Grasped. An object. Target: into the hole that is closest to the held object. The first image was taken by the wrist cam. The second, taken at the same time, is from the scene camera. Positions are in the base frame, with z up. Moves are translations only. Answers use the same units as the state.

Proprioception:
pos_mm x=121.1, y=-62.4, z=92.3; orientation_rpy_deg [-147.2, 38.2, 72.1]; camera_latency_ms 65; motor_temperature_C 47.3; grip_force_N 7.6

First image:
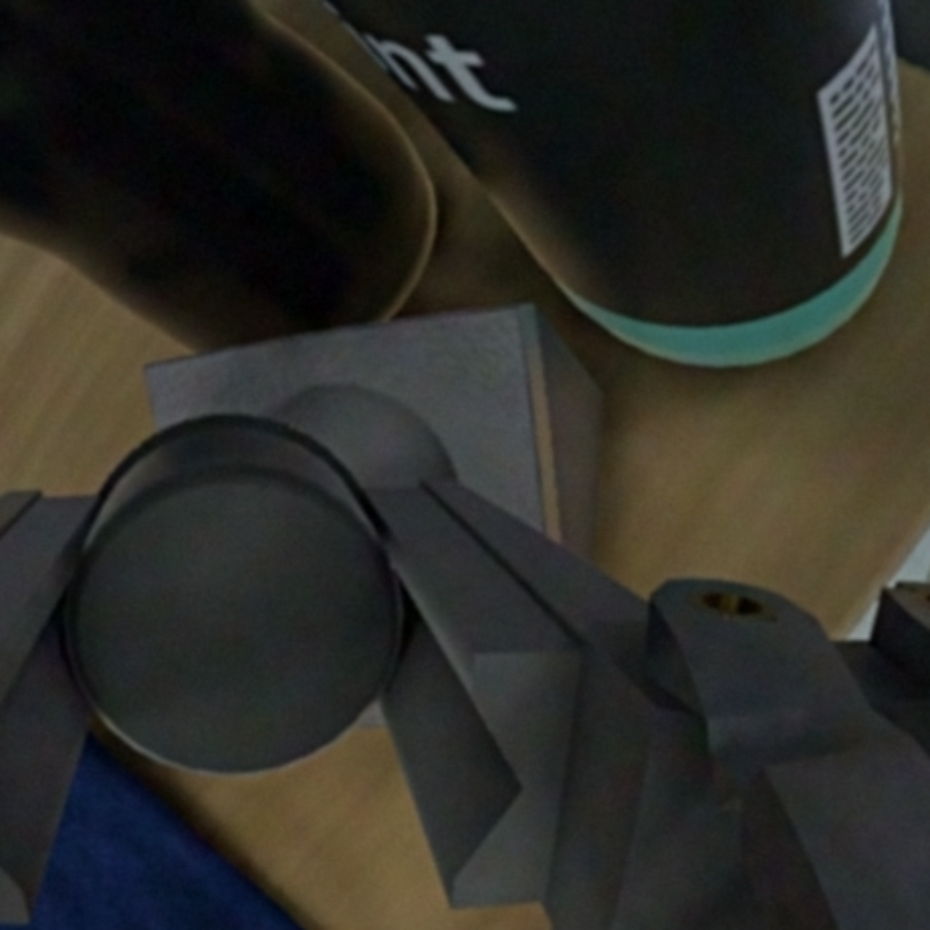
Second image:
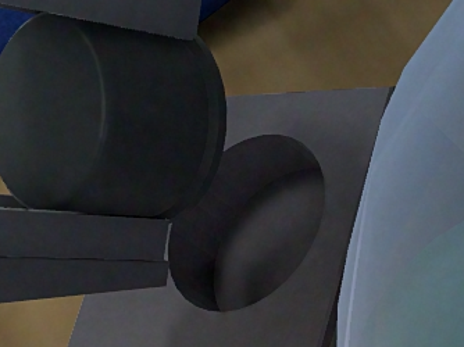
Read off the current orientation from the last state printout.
[-147.2, 38.2, 72.1]
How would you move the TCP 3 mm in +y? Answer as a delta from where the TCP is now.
x=0.0, y=3.0, z=0.0
